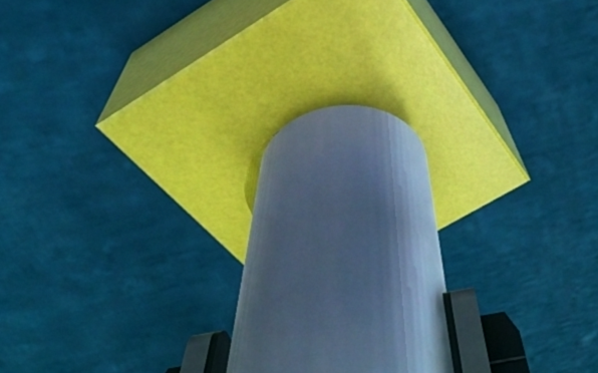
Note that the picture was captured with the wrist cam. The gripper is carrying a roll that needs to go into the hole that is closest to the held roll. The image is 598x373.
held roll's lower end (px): [344, 170]
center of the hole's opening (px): [329, 184]
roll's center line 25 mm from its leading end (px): [343, 237]
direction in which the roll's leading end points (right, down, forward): [-0.05, -0.53, 0.85]
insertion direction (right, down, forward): [-0.10, -0.46, 0.88]
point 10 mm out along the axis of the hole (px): [330, 206]
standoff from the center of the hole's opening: 11.1 mm
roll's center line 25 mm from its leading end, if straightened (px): [347, 232]
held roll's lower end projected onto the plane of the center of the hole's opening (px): [342, 148]
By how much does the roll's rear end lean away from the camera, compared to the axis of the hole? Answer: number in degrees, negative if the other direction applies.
4
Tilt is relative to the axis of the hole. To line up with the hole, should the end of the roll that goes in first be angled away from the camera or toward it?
away
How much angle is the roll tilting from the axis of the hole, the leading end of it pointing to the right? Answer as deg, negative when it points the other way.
3
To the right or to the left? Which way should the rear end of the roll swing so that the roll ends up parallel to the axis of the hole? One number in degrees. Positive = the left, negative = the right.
-3
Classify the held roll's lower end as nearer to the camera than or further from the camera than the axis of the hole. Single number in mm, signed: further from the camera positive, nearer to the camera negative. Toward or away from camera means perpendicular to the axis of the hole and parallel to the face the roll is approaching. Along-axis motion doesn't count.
-13.4
